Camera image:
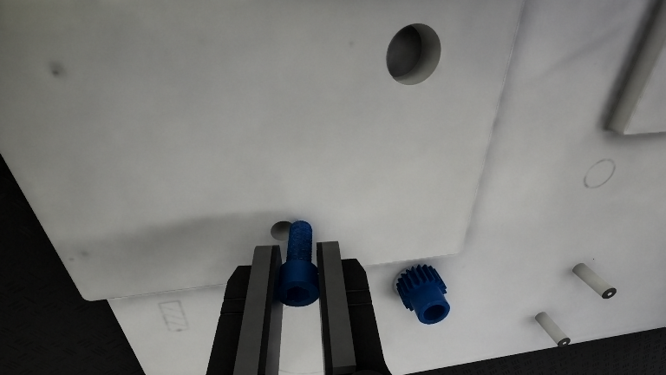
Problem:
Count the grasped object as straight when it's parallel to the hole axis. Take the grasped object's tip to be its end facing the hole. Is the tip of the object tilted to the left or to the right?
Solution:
The tip is tilted to the right.
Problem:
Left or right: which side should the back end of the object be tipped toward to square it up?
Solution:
Right
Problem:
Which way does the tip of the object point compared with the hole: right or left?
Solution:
Right
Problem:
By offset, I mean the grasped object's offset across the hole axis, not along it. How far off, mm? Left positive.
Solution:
-6.5 mm
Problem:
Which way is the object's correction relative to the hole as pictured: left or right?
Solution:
Left
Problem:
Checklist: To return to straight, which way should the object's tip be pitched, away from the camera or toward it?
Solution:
The tip should be pitched 7° away from the camera.
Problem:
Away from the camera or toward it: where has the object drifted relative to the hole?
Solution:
Toward it
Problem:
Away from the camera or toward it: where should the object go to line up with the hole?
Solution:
Away from it
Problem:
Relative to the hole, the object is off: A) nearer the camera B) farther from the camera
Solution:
A
